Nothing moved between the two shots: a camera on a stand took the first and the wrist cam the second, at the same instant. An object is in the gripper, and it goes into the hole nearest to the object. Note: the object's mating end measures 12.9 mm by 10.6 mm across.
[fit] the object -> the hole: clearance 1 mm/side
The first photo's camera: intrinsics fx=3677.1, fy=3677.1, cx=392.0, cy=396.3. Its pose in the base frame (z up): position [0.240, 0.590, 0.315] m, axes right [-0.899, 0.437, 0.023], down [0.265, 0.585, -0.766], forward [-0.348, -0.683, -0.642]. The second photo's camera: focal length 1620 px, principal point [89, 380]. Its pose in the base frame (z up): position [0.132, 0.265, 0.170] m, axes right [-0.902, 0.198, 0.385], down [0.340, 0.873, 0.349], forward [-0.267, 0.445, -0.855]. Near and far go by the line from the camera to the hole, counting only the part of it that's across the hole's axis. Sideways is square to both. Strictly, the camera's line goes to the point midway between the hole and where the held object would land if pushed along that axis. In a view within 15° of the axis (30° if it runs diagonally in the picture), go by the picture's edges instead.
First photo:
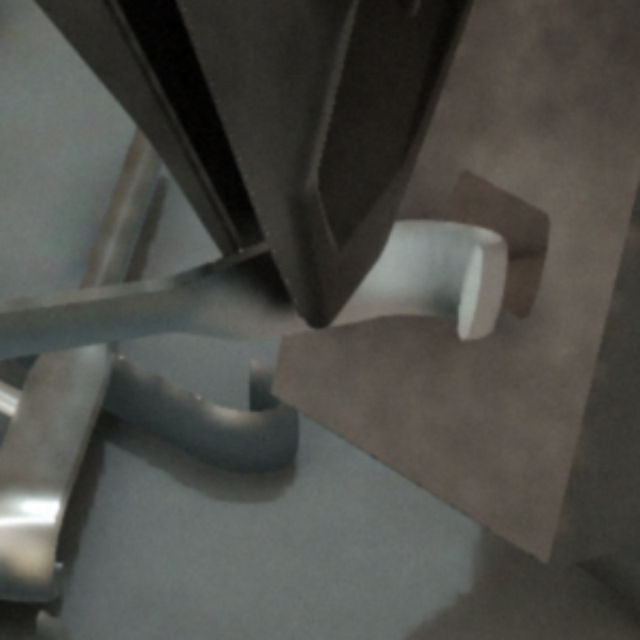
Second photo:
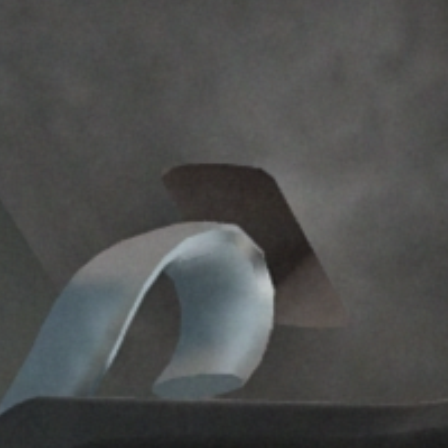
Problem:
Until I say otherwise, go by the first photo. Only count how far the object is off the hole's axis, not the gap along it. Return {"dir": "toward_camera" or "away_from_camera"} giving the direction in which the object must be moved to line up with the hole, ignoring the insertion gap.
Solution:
{"dir": "toward_camera"}

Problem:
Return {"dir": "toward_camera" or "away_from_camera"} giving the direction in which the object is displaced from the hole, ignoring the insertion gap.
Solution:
{"dir": "away_from_camera"}

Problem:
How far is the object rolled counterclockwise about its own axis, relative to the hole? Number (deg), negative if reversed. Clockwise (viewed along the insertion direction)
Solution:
8.1

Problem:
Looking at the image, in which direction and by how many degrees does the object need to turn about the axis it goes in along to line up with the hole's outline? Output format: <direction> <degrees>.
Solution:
clockwise 8.1
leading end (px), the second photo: [211, 245]
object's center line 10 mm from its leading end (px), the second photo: [151, 349]
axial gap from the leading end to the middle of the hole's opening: 0.001 m
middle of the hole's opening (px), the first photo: [493, 244]
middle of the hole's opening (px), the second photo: [253, 247]
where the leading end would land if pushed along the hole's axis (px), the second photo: [217, 239]
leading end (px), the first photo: [479, 274]
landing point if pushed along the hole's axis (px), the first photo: [483, 273]
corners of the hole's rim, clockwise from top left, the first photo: [457, 164], [555, 217], [530, 324], [434, 269]
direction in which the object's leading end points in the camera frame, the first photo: [0.53, -0.11, 0.84]
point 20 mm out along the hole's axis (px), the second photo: [73, 427]

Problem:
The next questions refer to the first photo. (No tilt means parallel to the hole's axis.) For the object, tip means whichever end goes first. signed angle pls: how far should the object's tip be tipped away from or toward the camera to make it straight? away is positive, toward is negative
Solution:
-13.5°

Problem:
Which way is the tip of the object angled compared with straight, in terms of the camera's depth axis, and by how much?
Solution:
Away from the camera, 13.5°
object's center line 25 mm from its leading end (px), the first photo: [357, 293]

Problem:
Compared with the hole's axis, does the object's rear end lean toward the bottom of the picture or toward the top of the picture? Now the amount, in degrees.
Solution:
1.4° up

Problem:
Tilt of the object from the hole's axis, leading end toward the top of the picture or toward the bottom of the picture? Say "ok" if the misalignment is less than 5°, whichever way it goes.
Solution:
ok
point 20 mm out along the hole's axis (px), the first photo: [364, 270]
